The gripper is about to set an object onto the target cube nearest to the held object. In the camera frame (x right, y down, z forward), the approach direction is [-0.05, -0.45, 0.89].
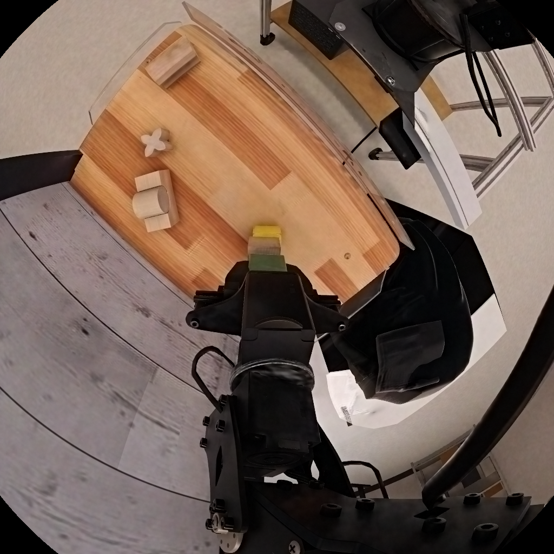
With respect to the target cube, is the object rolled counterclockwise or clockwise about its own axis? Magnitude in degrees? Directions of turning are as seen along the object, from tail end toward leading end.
1.5° clockwise

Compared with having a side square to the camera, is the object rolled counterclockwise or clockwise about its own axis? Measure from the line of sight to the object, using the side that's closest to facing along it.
clockwise

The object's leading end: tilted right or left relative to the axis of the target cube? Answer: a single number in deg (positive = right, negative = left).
-0.7
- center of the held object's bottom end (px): (265, 269)
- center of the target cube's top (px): (263, 261)
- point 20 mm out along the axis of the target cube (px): (263, 270)
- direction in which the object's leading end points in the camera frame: [-0.06, -0.53, 0.85]
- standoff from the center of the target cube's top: 16.4 mm
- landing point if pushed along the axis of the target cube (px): (265, 261)
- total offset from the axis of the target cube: 1.9 mm
